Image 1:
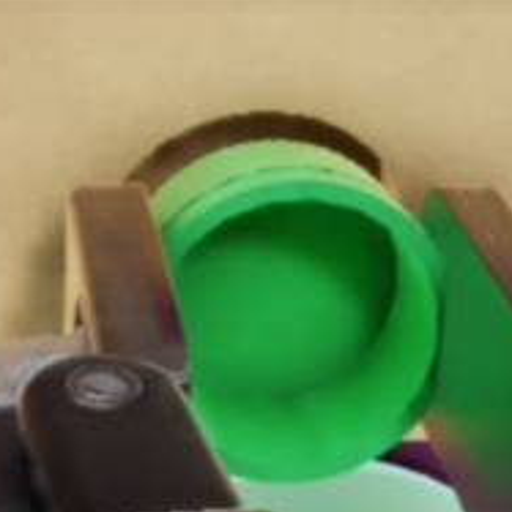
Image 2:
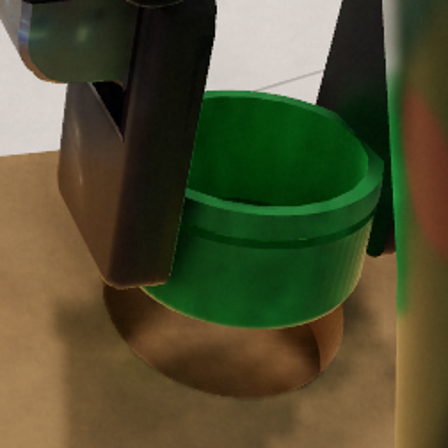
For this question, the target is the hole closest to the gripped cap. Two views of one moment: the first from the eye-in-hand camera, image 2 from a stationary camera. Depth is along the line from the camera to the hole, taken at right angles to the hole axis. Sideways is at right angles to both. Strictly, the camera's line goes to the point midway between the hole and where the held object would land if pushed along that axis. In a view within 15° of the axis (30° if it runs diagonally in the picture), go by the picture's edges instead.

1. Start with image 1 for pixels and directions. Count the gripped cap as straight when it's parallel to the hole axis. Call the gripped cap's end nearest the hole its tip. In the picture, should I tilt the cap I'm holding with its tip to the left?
No
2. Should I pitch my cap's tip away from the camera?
No.
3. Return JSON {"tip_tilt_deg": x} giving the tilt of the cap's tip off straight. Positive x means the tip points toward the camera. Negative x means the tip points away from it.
{"tip_tilt_deg": -16}
